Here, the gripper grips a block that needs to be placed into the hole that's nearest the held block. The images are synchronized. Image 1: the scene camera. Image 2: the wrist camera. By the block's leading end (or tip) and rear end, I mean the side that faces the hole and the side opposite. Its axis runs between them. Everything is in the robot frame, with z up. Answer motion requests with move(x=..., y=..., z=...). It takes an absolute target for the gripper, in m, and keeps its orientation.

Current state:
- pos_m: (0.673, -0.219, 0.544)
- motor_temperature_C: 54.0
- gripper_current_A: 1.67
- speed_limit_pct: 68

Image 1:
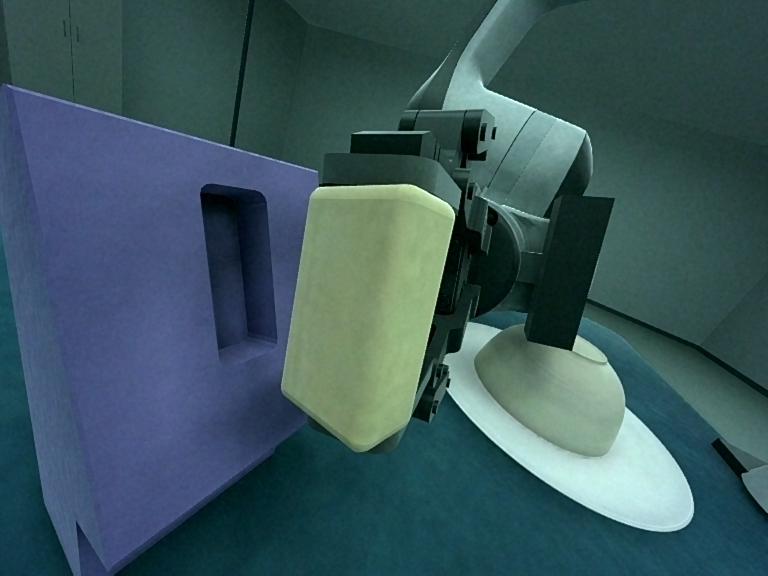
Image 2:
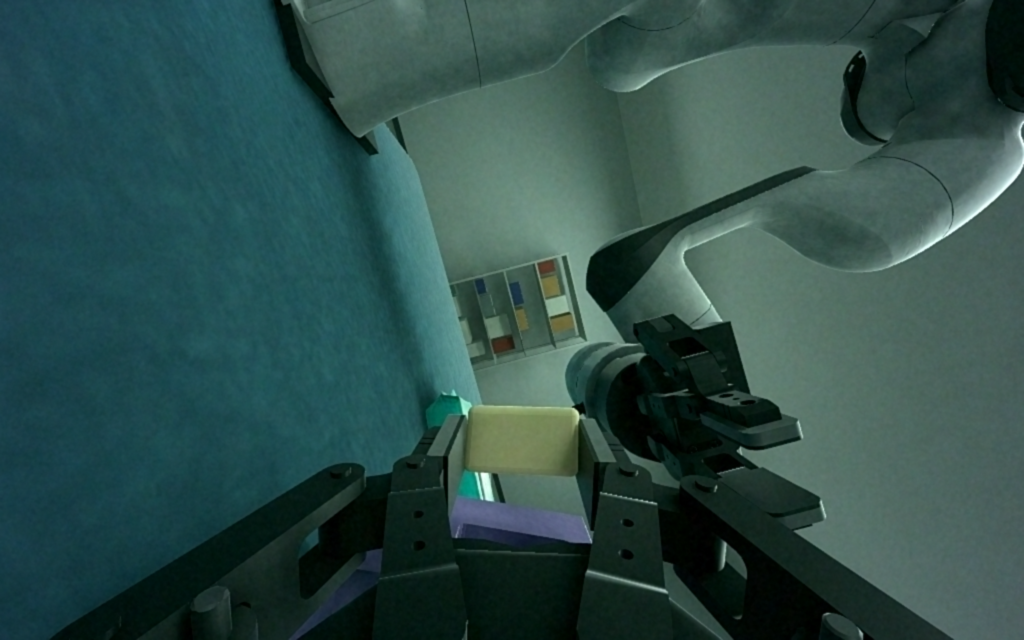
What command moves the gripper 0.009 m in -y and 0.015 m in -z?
move(x=0.673, y=-0.228, z=0.529)
